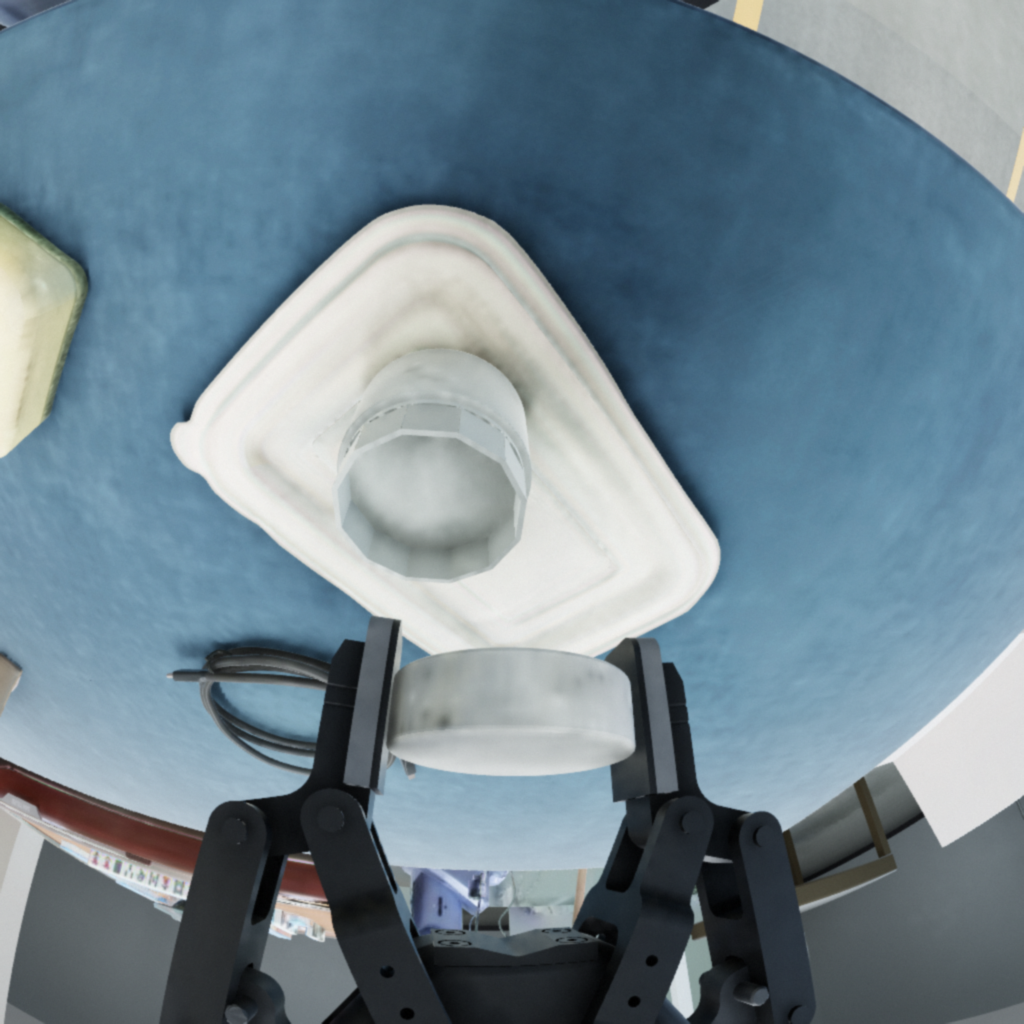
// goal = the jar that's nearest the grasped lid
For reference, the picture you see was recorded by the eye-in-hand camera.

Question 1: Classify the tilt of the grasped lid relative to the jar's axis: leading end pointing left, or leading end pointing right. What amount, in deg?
Right, 2°

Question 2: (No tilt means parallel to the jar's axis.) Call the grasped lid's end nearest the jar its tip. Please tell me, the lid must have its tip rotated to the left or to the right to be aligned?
To the left.

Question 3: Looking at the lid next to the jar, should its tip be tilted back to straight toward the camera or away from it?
Its tip should be tilted back away from the camera.

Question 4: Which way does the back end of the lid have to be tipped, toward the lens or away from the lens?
Toward the lens

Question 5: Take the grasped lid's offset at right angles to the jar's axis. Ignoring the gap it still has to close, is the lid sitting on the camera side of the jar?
No

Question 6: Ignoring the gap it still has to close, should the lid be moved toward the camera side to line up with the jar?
Yes

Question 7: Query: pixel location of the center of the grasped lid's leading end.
[511, 690]

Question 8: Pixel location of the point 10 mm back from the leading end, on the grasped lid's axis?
[511, 732]

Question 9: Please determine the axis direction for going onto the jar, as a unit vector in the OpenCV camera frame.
[-0.04, -0.62, 0.78]

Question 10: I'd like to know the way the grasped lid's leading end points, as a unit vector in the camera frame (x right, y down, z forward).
[0.01, -0.79, 0.61]

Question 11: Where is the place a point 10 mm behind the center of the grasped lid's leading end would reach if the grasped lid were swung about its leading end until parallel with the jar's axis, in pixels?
[513, 728]

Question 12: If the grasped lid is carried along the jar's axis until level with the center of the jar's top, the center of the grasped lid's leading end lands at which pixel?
[506, 586]
